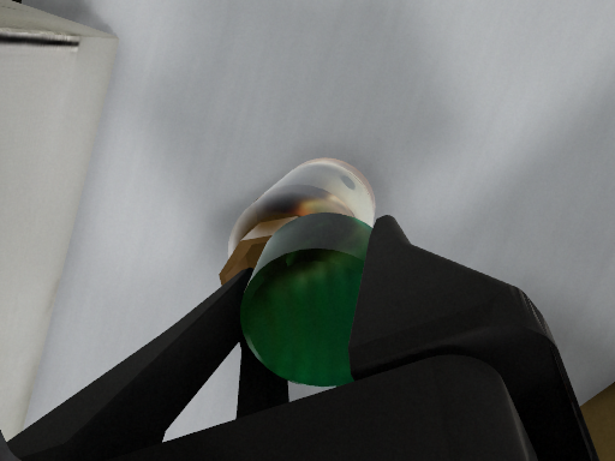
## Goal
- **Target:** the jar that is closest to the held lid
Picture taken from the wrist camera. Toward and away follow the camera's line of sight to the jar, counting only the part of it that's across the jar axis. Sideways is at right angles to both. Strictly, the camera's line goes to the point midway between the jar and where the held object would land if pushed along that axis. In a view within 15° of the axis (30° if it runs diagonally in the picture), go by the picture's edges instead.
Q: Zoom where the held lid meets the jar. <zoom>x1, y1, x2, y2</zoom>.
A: <zoom>140, 50, 510, 420</zoom>
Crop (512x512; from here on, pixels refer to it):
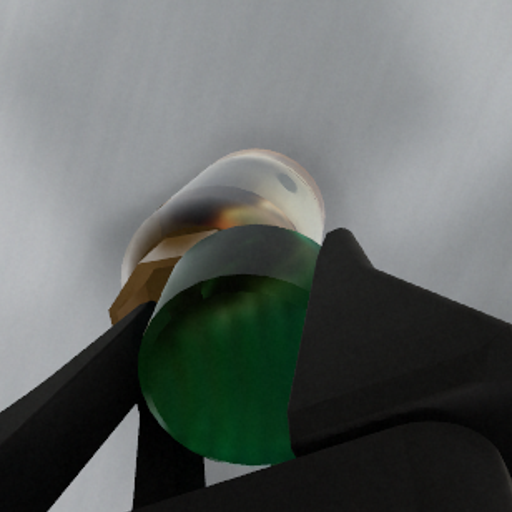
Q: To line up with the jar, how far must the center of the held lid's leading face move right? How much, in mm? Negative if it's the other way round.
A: -9.9
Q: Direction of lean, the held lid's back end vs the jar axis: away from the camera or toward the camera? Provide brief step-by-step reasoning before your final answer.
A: Leading end at x=259, y=313
20 mm back along its center line: x=246, y=372
If it were straight, that would be at x=239, y=357
The difference has a component of 9.9 px away from the camera
At about 6.48 px/mm, that's 9.9 / 6.48 = 1.5 mm
Its back end leans asin(1.5 / 20) = 4° that way, so its leading end points toward the camera
So: away
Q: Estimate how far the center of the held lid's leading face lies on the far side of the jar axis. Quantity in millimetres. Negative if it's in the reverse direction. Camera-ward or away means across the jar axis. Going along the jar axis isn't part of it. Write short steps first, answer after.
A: Leading end at x=259, y=313, jar at x=183, y=328
Gap along the axis ≈ 4.6 mm
Pushed straight on, it lands at x=263, y=305
Its miss has a component of 59.5 px toward the camera
Scale that way ≈ 5.5 px/mm
Offset = 59.5 / 5.5 = 10.8 mm
So: -10.8
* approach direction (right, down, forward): [0.17, -0.25, 0.95]
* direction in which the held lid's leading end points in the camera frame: [0.12, -0.35, 0.93]
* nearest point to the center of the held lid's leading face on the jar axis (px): x=177, y=337
